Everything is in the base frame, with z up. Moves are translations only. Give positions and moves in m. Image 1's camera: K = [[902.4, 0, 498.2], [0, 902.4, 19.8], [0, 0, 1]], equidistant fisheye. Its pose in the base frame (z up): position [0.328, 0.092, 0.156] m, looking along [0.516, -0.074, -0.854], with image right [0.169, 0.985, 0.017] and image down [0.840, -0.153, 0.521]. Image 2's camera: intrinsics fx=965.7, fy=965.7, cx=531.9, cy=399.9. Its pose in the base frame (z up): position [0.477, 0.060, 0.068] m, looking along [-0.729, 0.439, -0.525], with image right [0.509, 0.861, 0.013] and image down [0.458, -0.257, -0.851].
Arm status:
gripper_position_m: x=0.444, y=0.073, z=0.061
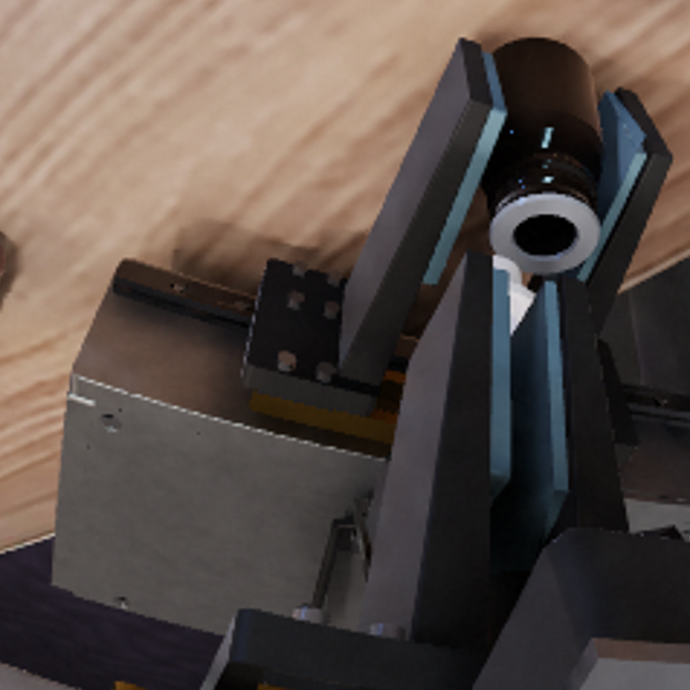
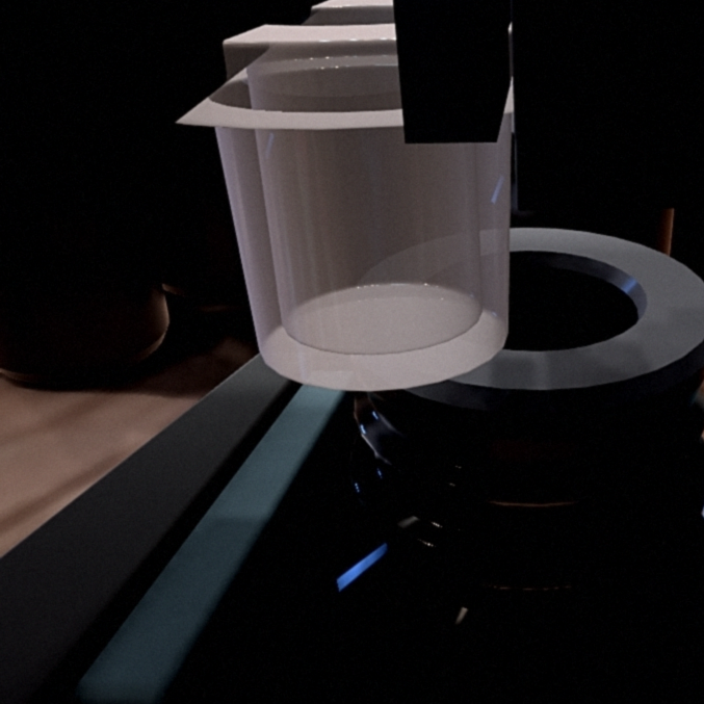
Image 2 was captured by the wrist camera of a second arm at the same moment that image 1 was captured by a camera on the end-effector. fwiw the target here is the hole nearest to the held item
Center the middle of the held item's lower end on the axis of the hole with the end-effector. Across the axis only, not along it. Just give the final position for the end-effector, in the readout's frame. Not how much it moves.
x=0.439, y=0.083, z=0.061
